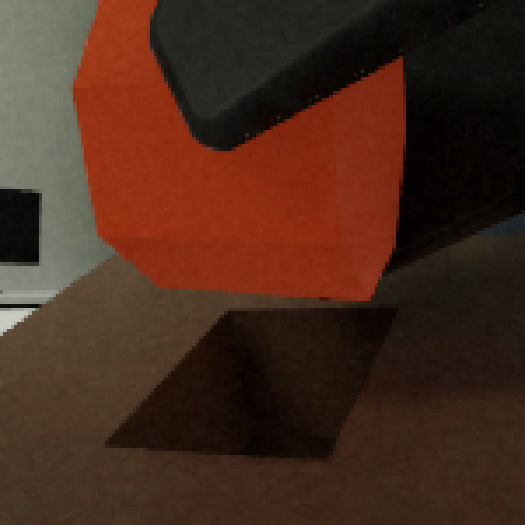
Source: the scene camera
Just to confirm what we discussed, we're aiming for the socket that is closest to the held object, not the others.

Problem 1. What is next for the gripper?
Swing the held object's tail end 4° left and 5° farther from the camera, pivoting on its leading end. Move the held object 3 mm left. Then push it straight in.
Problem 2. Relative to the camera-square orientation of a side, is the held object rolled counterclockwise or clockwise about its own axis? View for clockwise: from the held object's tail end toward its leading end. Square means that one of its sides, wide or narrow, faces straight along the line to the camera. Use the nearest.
Clockwise
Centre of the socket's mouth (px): (267, 370)
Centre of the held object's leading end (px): (280, 266)
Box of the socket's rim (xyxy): [102, 306, 400, 460]
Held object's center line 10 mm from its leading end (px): (270, 164)
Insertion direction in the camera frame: [0.18, 0.93, 0.31]
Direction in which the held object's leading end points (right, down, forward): [0.11, 0.91, 0.39]
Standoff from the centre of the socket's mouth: 11 mm
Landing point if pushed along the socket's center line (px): (297, 366)
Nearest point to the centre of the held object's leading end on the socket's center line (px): (249, 271)
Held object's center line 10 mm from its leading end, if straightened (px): (262, 163)
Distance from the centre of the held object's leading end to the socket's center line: 3 mm
